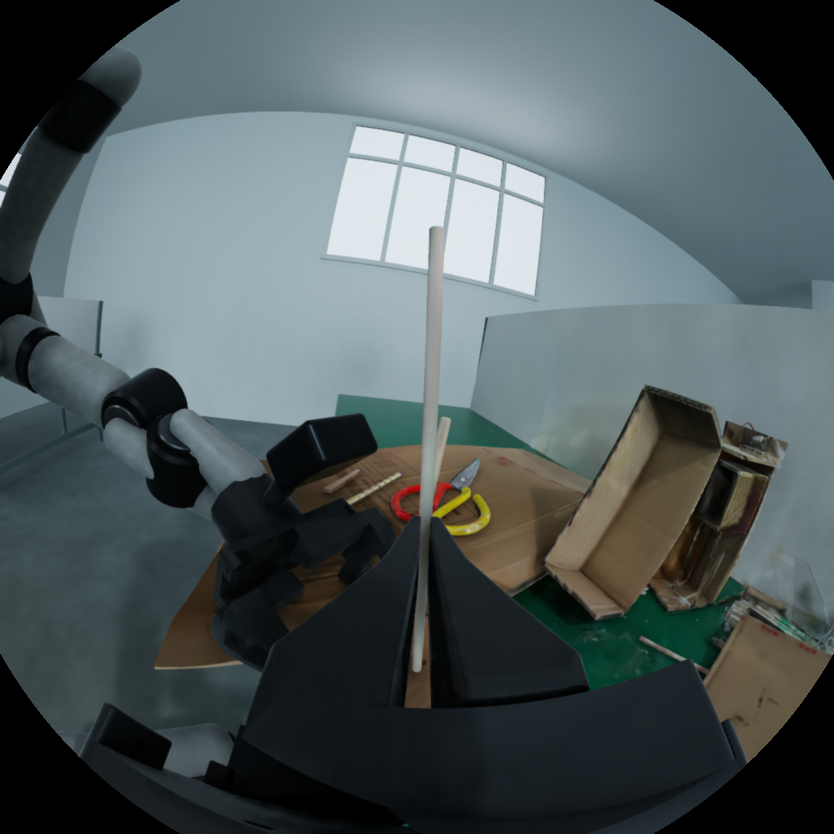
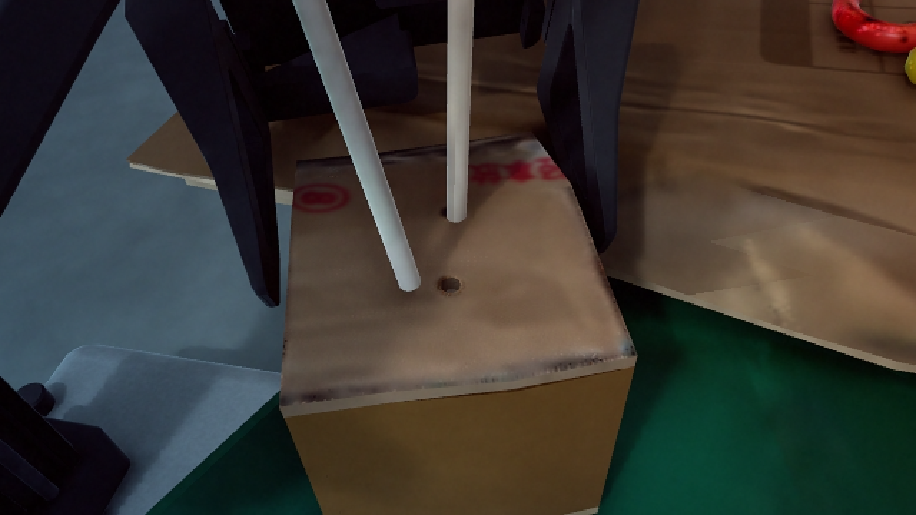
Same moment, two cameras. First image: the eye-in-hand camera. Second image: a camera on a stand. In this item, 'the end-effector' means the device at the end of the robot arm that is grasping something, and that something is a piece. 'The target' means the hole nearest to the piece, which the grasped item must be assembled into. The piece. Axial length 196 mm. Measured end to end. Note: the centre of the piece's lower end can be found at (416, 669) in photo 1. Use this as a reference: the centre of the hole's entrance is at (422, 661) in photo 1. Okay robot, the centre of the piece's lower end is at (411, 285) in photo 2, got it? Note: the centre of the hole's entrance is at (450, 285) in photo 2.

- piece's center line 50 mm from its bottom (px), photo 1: (420, 614)
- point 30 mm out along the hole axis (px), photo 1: (431, 629)
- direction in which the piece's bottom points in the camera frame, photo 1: [-0.03, 0.96, 0.28]
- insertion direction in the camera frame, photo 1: [-0.15, 0.97, 0.20]
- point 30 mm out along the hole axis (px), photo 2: (440, 181)
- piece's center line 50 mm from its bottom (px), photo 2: (338, 81)
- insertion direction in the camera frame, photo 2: [0.06, 0.68, 0.73]
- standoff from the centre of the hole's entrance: 3.1 mm
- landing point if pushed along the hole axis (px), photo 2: (412, 294)
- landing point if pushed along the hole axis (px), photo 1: (415, 672)
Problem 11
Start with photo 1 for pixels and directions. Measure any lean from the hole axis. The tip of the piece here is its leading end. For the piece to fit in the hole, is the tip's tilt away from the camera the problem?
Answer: Yes
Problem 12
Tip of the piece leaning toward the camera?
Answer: No
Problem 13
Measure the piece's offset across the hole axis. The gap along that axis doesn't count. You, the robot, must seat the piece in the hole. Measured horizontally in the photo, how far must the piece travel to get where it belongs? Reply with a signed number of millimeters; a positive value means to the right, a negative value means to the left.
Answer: +1.8 mm
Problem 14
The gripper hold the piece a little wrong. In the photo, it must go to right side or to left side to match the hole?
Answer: Right side
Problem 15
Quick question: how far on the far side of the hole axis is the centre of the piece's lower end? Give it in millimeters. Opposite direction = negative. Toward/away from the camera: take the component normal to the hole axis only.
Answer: -8.4
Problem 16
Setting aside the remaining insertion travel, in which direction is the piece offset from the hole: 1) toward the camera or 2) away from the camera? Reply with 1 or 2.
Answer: 1
